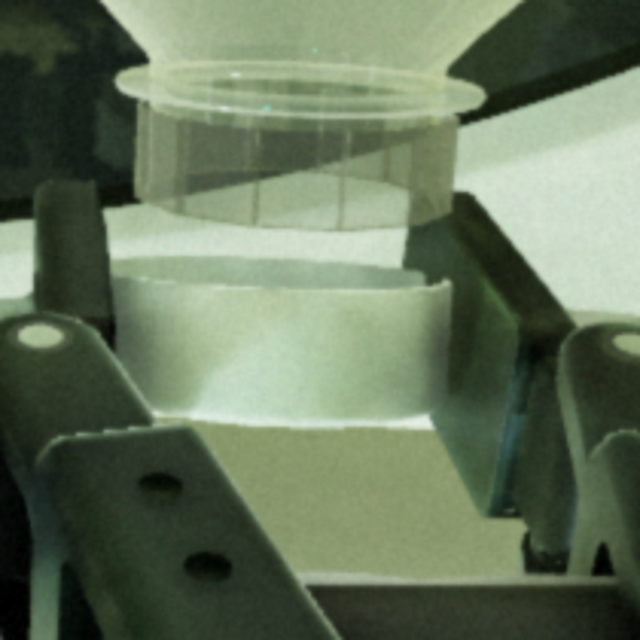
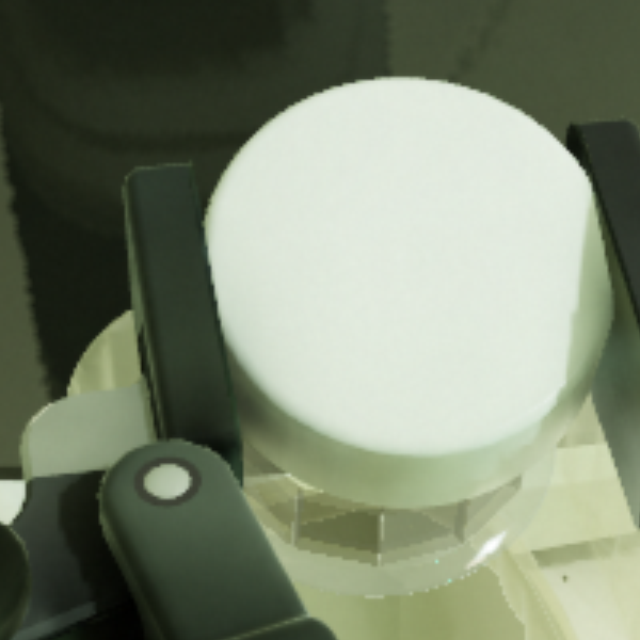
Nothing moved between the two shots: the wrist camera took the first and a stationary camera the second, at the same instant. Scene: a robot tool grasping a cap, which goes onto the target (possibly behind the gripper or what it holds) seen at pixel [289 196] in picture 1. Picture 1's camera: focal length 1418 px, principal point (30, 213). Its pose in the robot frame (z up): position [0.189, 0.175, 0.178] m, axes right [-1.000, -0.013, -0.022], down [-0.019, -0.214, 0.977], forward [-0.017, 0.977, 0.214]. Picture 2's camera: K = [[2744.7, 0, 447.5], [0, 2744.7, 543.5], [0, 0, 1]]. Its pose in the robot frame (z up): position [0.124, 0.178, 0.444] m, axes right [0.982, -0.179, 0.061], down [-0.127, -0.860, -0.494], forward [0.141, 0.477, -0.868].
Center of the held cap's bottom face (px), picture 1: (265, 271)
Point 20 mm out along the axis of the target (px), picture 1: (278, 368)
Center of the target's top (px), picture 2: (374, 369)
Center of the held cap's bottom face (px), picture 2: (399, 319)
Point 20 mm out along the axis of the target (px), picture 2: (382, 254)
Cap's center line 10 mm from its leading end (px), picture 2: (408, 275)
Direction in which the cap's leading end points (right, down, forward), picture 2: [-0.10, 0.35, 0.93]
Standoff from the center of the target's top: 8.6 mm
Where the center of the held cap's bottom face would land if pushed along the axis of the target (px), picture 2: (395, 367)
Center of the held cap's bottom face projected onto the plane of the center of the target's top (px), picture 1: (269, 196)
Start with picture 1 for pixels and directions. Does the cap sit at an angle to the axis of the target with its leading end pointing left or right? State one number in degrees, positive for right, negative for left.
-1
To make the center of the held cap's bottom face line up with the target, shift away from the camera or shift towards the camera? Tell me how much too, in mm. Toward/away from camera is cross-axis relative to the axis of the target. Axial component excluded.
Away, 0.5 mm
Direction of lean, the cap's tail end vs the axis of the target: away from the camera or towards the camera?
Towards
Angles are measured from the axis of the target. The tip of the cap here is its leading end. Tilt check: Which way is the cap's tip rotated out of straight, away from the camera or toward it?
The tip is rotated 9° away from the camera.
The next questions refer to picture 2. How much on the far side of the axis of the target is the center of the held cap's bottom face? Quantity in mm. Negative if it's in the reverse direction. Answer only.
0.5
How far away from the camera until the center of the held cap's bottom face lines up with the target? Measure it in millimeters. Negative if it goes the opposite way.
-0.5
